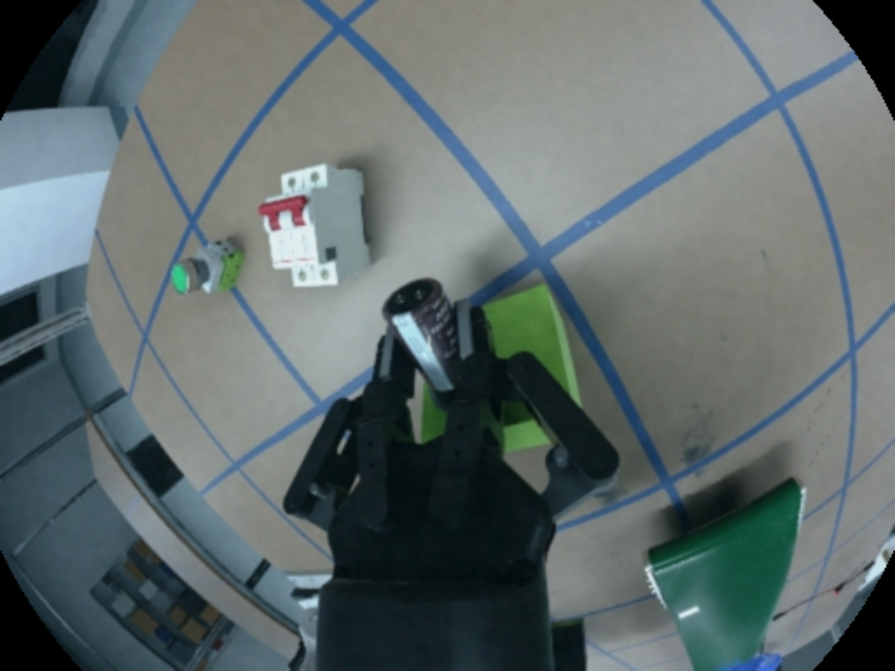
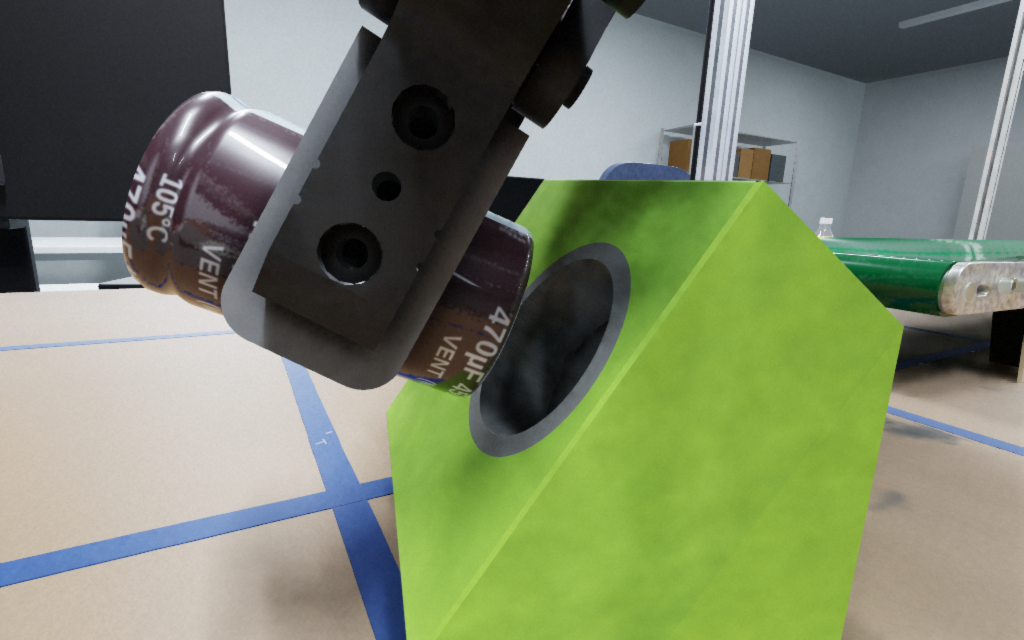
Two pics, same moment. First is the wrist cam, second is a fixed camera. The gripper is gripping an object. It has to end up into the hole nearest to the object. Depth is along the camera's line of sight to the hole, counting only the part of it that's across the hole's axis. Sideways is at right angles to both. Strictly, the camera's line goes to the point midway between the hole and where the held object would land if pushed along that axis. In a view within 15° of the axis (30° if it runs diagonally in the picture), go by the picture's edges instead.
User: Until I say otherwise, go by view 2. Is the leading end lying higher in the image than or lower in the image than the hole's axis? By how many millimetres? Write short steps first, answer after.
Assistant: Leading end at x=496, y=314, hole at x=539, y=342
Gap along the axis ≈ 9.9 mm
Pushed straight in, it lands at x=540, y=342
Its miss has a component of 0.6 px toward the top of the picture
Scale that way ≈ 5.58 px/mm
Offset = 0.6 / 5.58 = 0.1 mm
Final answer: Higher, 0.1 mm
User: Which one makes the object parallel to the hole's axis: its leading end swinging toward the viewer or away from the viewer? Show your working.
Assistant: If it were straight, the object would be seen about 70° from end-on
It's seen about 78° from end-on
Its rear end leans 78 - 70 = 8° away from the viewer, so its leading end points toward the viewer
Final answer: Away
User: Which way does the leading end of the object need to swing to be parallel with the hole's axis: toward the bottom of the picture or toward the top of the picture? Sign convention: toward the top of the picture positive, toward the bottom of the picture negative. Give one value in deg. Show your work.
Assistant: Leading end at x=496, y=314
50 mm back along its center line: x=188, y=191
If it were straight, that would be at x=201, y=123
The difference has a component of 67.5 px toward the bottom of the picture
At about 7.11 px/mm, that's 67.5 / 7.11 = 9.5 mm
Its rear end leans asin(9.5 / 50) = 11° that way, so its leading end points toward the top of the picture
Final answer: -11
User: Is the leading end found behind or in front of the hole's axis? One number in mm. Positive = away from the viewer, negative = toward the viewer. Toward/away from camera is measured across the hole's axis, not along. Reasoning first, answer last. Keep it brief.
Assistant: View 2: leading end at x=496, y=314, hole at x=539, y=342
View 1: leading end at x=451, y=369, hole at x=460, y=377
Let g be the gap along the axis, d the offset away from view 2's camera, and s the offset downward in view 2
s ≈ -0.1 mm
In view 2 it looks 8.8 mm out along the axis: 0.9 g + 0.44 d = 8.8
In view 1 it looks 0.3 mm across the axis (down is positive): -0.83 d - 0.56 s = 0.3
Solving: g = 9.9 mm, d = -0.3 mm
Final answer: -0.3
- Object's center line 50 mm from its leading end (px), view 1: x=410, y=297
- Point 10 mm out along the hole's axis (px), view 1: x=451, y=368
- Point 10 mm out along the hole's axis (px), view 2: x=495, y=314
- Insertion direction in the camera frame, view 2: [0.78, 0.51, 0.38]
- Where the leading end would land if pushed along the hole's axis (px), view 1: x=459, y=377
